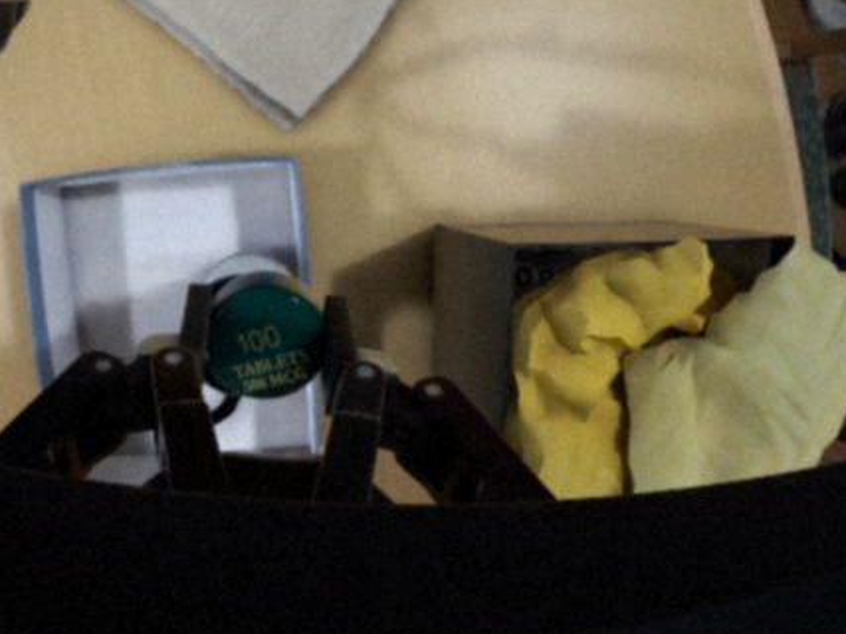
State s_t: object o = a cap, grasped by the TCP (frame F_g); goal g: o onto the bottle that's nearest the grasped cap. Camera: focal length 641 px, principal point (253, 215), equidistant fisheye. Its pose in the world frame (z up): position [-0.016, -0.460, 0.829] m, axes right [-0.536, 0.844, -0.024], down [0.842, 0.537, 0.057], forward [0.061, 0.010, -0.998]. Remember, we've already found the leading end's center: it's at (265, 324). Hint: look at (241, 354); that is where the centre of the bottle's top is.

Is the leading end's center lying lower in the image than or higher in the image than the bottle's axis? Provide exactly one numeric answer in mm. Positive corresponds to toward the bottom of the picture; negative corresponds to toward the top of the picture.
-13.2

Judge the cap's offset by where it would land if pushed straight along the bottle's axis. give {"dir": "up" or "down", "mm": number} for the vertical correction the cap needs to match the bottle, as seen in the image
{"dir": "down", "mm": 13.2}

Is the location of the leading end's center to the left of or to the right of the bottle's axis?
Right

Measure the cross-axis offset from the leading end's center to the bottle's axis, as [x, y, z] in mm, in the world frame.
[15.7, 0.0, 0.0]

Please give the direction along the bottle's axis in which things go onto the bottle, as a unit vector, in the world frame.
[0.00, 0.00, -1.00]

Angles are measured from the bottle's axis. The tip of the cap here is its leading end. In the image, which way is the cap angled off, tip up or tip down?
Tip up

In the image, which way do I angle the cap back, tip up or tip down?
Tip down

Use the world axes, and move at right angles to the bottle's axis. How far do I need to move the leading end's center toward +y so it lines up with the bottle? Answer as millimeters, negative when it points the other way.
0.0
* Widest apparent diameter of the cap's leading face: 117 px
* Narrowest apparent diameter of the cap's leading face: 106 px
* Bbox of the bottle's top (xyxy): [198, 312, 285, 395]
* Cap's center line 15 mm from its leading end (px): (265, 343)
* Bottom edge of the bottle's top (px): (241, 395)
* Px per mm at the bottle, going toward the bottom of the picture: 2.7
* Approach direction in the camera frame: [0.02, -0.06, 1.00]
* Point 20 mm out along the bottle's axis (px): (239, 371)
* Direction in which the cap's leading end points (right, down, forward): [0.01, -0.23, 0.97]

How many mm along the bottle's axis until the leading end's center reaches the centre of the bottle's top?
Unclear at this size: probably 0 to 14 mm. A closer look would settle it.
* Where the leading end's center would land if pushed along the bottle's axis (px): (265, 319)
